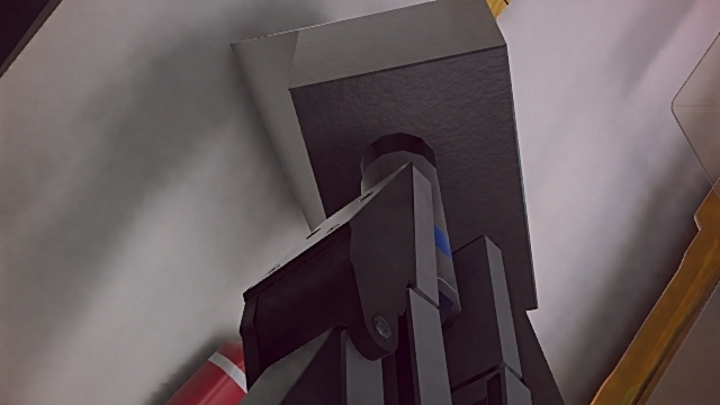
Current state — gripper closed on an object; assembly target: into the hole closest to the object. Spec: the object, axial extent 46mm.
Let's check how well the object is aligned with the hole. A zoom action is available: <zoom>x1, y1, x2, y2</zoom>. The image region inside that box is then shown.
<zoom>330, 100, 480, 250</zoom>
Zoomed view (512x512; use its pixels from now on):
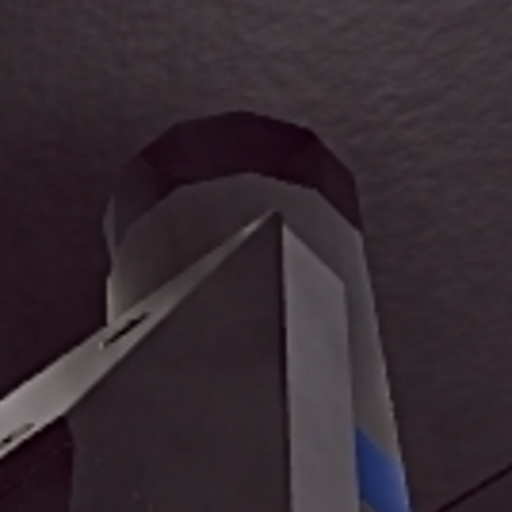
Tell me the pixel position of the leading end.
[239, 284]
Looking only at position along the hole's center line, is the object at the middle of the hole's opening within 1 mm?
No
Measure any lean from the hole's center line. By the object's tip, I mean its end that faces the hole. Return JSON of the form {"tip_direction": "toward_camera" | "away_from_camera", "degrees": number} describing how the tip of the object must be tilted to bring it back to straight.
{"tip_direction": "away_from_camera", "degrees": 3}
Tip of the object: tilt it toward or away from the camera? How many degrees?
Away, 3°
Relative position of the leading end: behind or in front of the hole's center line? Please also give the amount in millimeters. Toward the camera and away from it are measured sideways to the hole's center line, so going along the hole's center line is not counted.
2.5 mm in front
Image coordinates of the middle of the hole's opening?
[233, 228]
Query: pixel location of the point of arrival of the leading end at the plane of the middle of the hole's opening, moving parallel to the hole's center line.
[231, 200]
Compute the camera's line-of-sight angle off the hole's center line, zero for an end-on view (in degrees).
29
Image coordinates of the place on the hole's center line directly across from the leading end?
[241, 313]
